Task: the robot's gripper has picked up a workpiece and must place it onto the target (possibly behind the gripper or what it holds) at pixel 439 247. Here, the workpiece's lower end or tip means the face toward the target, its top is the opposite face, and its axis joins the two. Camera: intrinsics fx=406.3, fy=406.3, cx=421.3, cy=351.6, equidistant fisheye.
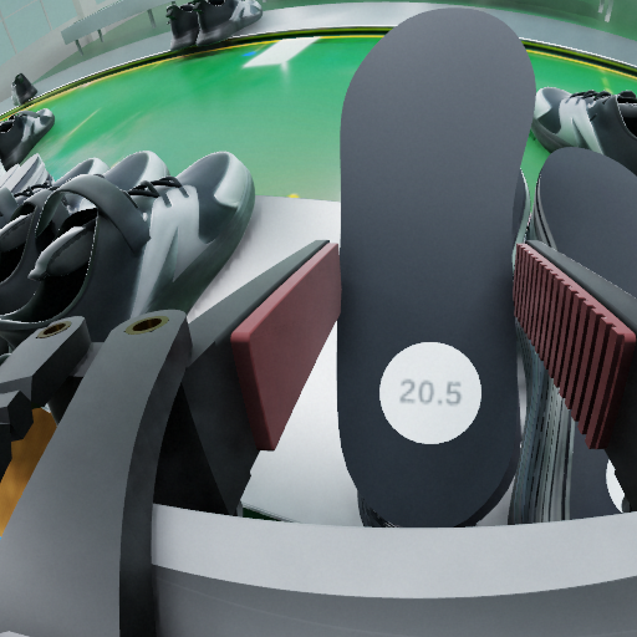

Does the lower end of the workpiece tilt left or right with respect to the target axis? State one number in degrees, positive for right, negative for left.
-1

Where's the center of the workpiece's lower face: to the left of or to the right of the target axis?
left

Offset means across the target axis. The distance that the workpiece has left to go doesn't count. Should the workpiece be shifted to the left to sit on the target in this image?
No

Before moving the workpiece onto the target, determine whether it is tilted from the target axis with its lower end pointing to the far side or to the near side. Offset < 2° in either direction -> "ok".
far side

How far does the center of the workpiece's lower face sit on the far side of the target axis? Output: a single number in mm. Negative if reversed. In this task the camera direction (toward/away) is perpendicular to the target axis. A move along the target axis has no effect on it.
-5

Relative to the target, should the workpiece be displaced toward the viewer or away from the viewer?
Away from the viewer

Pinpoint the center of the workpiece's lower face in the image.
[426, 180]

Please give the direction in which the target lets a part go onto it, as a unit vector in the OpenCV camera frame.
[-0.01, 0.50, 0.87]

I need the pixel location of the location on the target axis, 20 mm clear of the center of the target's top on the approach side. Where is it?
[441, 213]

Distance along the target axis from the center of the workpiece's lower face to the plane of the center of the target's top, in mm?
40 mm

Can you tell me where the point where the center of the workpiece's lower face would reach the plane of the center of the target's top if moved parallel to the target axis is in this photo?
[425, 256]
